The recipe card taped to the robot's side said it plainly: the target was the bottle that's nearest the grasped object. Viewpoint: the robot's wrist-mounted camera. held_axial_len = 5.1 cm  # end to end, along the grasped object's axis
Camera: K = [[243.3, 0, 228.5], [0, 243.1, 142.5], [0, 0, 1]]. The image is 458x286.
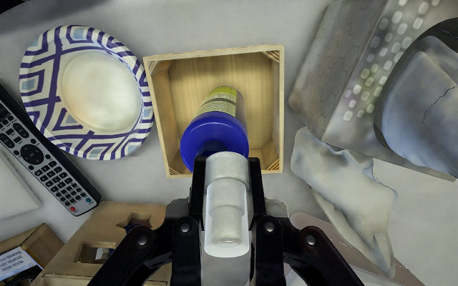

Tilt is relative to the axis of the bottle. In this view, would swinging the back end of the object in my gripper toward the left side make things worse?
No

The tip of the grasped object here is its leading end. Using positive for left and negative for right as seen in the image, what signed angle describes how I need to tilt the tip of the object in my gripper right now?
-7°

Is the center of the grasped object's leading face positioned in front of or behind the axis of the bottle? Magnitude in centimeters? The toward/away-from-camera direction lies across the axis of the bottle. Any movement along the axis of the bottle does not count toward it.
In front, 0.4 cm

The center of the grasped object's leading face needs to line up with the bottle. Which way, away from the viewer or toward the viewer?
Away

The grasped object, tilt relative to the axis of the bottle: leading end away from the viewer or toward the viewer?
Toward

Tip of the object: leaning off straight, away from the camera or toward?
Toward

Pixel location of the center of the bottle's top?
[211, 163]

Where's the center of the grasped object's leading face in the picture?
[226, 165]

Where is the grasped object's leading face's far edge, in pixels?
[222, 178]

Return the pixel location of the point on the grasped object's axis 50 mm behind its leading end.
[226, 248]

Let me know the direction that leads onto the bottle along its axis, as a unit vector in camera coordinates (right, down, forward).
[0.04, -0.38, 0.93]

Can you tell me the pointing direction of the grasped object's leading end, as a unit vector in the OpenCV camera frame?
[-0.01, -0.74, 0.67]

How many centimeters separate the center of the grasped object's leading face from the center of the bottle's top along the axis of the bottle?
0.7 cm

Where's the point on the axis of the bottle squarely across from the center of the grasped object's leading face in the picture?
[210, 168]

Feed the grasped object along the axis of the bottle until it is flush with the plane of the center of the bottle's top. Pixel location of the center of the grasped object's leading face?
[226, 160]

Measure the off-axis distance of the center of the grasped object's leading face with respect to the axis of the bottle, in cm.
1.0 cm

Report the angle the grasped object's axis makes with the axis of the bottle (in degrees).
26 degrees
